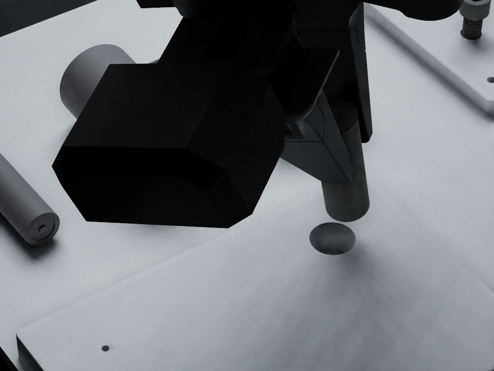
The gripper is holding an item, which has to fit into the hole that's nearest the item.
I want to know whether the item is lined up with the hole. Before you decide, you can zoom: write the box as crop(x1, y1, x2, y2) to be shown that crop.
crop(290, 160, 410, 280)
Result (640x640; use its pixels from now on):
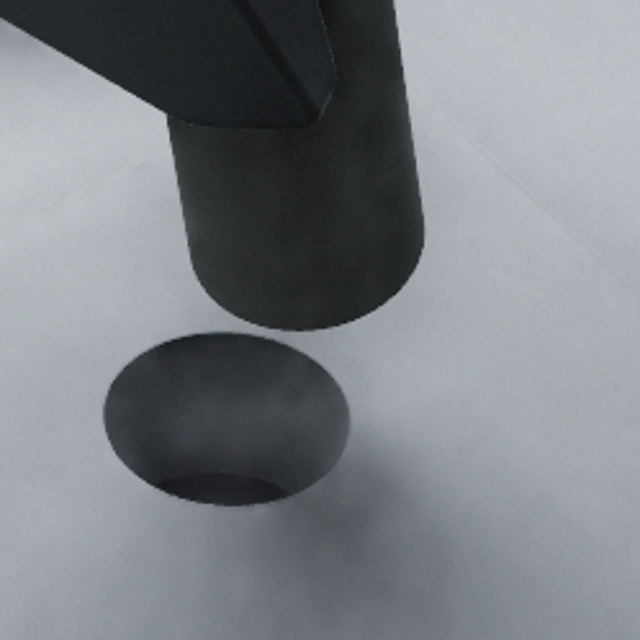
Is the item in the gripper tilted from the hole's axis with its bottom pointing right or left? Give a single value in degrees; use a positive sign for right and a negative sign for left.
8
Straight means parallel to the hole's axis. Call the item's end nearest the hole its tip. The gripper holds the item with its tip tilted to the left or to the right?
The tip is tilted to the right.
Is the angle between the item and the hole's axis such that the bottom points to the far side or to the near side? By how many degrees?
Far side, 9°
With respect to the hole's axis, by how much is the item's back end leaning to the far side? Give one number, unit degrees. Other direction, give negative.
-9
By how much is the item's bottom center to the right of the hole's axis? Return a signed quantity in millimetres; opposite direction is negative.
5
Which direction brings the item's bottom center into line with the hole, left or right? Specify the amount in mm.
Left, 5 mm
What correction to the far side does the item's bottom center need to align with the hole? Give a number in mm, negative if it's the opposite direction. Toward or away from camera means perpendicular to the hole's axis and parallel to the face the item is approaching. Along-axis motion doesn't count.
-5
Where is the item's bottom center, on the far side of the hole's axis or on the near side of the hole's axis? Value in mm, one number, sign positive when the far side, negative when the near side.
5
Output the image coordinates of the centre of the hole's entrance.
(227, 417)
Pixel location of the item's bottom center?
(307, 242)
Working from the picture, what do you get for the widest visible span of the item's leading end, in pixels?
236 px
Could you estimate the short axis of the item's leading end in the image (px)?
183 px
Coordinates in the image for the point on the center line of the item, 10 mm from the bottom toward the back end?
(293, 150)
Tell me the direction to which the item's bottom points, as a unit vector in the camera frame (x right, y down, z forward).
[0.14, 0.63, 0.76]
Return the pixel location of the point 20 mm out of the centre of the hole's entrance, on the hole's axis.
(240, 204)
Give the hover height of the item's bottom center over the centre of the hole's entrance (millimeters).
12 mm
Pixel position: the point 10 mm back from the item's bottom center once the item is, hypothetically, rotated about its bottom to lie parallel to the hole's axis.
(315, 134)
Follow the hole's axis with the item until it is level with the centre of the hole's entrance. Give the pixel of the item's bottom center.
(298, 370)
